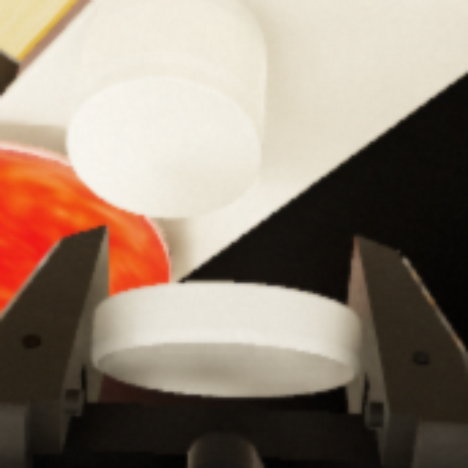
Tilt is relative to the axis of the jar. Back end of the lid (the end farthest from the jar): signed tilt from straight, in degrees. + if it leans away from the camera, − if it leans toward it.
22°

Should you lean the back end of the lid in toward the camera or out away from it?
toward

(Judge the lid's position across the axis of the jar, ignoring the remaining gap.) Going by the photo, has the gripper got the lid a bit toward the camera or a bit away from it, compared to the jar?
A bit toward the camera, 3.6 mm.

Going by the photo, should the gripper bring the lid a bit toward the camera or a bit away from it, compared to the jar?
A bit away from the camera, 3.6 mm.

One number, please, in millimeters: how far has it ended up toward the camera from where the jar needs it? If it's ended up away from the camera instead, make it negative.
+3.6 mm

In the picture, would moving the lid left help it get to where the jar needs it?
Yes

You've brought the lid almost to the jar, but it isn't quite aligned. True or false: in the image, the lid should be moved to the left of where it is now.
True

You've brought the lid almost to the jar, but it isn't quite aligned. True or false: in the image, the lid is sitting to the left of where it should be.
False
